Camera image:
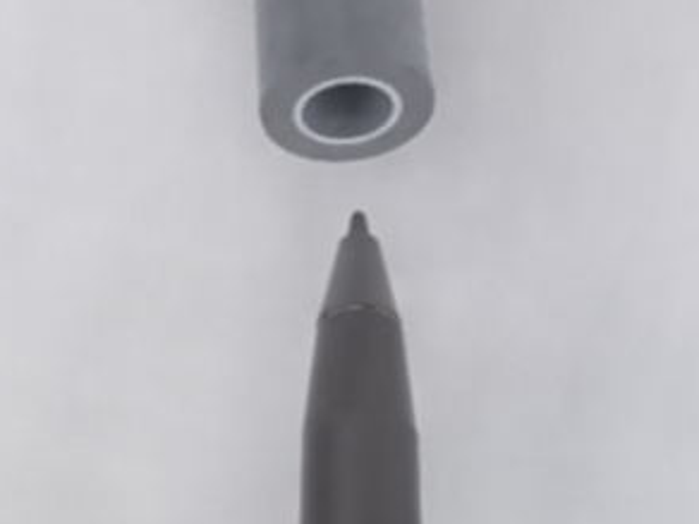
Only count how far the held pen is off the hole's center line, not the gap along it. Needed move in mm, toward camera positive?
-3 mm
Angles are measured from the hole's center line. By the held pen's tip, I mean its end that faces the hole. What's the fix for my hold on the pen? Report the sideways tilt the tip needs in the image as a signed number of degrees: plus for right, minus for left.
-3.8°
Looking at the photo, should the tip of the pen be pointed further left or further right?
It should be pointed further left.
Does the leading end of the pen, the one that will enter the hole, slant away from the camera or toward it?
away
